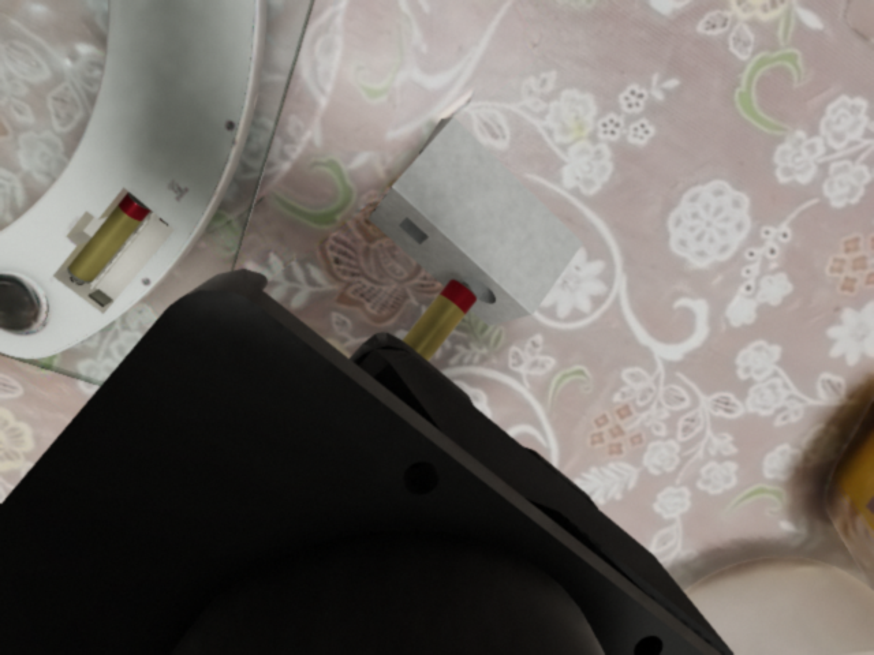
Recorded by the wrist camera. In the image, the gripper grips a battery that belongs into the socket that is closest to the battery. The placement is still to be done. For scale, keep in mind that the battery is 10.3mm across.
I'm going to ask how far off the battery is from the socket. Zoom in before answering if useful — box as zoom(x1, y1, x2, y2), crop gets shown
zoom(380, 190, 540, 350)
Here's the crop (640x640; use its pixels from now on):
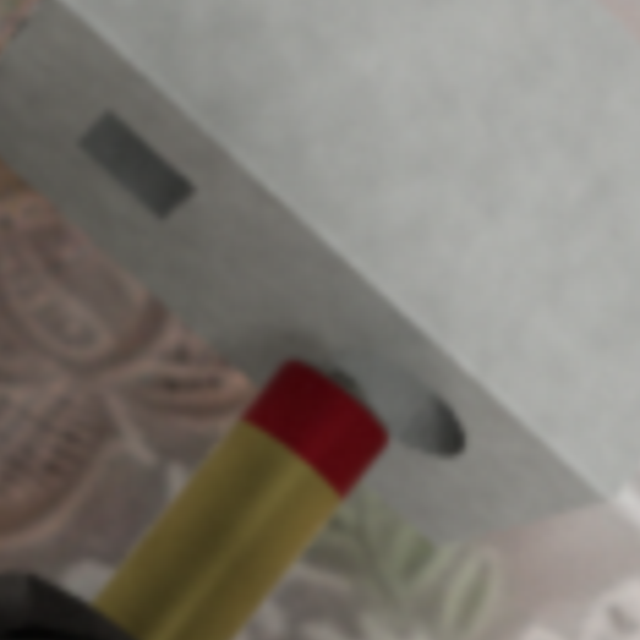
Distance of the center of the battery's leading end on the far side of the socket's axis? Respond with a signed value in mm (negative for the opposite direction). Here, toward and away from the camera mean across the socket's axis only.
-5
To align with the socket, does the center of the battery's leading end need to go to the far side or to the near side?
Far side
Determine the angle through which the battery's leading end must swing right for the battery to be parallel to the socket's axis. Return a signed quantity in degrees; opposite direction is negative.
-1
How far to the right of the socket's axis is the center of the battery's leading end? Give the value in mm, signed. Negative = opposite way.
-4
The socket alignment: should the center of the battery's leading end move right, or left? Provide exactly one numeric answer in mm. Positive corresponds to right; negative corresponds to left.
4
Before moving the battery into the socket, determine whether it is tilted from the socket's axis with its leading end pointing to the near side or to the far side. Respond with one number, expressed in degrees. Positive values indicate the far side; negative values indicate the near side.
-12
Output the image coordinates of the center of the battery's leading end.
(351,383)
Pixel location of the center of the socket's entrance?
(397,403)
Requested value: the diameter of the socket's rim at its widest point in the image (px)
160 px
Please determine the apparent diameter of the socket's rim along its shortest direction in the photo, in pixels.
64 px
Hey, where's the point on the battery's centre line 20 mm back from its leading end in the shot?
(188,587)
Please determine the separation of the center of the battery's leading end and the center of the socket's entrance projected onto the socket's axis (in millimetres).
3 mm
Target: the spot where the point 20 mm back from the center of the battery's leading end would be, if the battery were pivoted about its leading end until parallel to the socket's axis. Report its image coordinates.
(198,582)
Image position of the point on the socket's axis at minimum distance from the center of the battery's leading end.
(375,432)
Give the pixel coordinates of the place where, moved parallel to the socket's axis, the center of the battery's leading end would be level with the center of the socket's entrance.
(373,353)
